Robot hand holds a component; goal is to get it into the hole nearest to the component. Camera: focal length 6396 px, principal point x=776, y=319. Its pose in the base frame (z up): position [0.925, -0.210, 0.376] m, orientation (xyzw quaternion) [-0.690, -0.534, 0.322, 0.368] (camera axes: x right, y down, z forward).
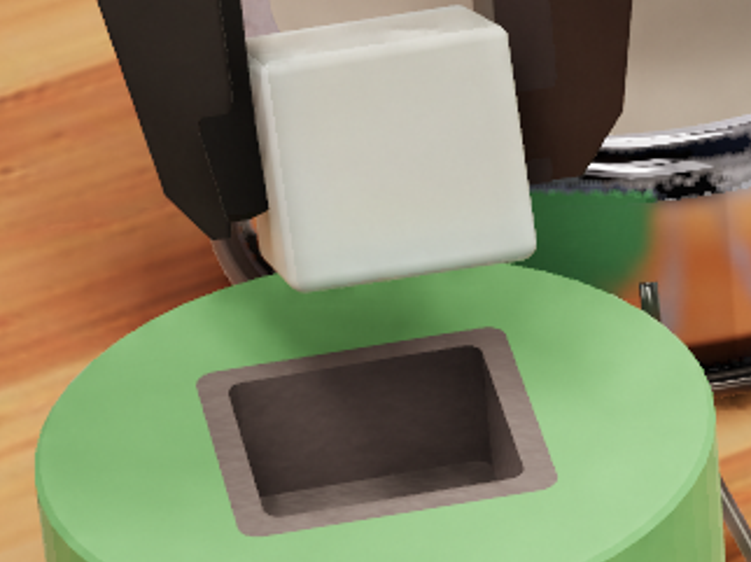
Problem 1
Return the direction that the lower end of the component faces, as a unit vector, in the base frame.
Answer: [0.37, -0.01, -0.93]
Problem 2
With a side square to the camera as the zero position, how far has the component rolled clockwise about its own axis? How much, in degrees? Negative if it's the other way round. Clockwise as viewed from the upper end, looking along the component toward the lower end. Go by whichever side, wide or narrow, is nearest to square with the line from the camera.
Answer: -7
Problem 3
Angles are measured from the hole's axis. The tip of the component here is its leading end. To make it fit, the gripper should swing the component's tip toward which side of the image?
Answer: Left
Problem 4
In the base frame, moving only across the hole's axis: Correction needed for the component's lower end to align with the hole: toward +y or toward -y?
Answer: -y
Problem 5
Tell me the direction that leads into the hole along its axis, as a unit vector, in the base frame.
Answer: [0.00, 0.00, -1.00]
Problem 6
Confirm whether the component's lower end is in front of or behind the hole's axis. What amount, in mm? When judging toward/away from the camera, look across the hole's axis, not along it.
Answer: 4.1 mm behind
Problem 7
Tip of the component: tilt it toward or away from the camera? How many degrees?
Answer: Away, 22°
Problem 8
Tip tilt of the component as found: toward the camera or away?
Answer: As found, the tip is tilted 22° toward the camera.
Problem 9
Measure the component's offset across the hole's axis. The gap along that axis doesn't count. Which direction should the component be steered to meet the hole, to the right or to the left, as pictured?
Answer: It should be steered to the left.
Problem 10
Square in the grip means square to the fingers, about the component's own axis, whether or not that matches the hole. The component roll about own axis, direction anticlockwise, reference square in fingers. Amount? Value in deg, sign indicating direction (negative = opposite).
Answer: 4
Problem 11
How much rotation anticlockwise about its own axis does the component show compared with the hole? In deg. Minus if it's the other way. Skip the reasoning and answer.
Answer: 1
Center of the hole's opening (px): x=374, y=429
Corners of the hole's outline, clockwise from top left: x=225, y=384, x=479, y=343, x=527, y=476, x=265, y=519
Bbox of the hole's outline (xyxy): [225, 343, 527, 519]
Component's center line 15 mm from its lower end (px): x=379, y=114
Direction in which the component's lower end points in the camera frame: [0.12, 0.98, 0.17]
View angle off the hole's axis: 58 degrees
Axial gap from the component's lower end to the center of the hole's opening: 16.9 mm
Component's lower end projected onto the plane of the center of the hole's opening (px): x=412, y=404
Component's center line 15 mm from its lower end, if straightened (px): x=386, y=131
